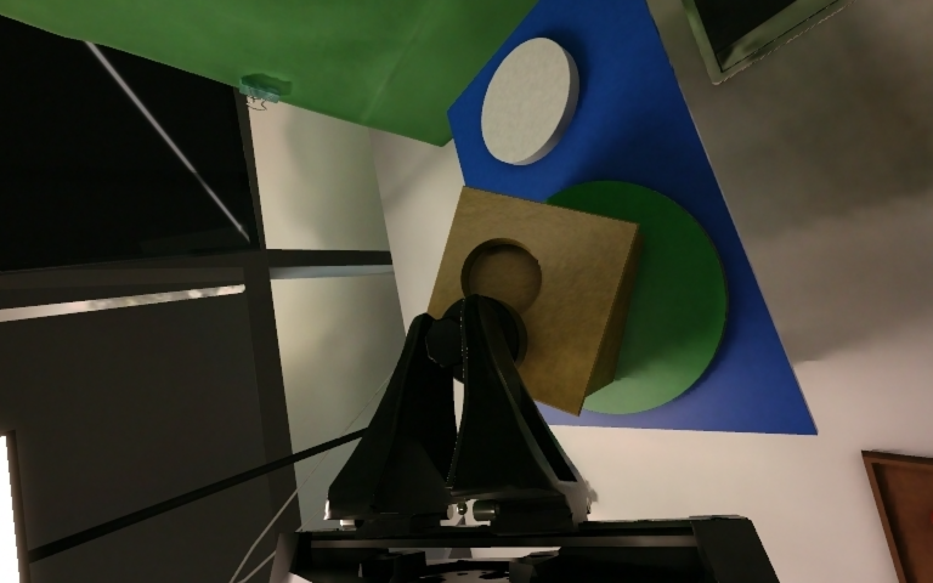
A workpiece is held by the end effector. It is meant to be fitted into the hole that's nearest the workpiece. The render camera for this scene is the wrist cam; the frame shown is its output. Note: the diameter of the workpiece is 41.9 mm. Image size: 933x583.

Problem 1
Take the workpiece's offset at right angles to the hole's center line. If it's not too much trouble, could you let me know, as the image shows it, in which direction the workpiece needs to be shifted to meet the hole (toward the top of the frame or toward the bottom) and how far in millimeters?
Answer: Toward the top of the frame, 31.3 mm
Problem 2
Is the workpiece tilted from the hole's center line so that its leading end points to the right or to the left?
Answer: Right
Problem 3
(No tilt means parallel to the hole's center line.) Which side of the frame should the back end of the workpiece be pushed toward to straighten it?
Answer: Right
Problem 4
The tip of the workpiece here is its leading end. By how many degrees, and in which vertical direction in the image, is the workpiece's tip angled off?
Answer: 5° down
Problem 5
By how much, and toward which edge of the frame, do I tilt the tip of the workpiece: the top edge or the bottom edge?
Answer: 5° toward the top edge
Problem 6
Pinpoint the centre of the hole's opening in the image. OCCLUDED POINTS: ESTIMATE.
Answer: (500, 278)
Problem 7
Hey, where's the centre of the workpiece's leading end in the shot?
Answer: (487, 339)
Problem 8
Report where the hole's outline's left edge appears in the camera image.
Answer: (460, 279)
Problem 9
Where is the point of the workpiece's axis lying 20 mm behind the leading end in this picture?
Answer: (470, 340)
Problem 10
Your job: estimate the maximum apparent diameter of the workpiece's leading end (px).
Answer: 84
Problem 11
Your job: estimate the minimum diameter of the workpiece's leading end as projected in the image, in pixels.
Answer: 77
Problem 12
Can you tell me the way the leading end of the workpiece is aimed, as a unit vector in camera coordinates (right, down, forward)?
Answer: [0.43, 0.11, 0.90]
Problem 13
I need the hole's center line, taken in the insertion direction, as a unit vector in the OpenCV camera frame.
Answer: [0.25, 0.03, 0.97]
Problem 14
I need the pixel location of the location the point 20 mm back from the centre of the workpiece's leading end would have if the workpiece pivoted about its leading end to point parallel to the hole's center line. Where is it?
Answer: (479, 345)
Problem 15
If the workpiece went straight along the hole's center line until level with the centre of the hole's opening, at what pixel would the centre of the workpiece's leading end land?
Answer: (489, 338)
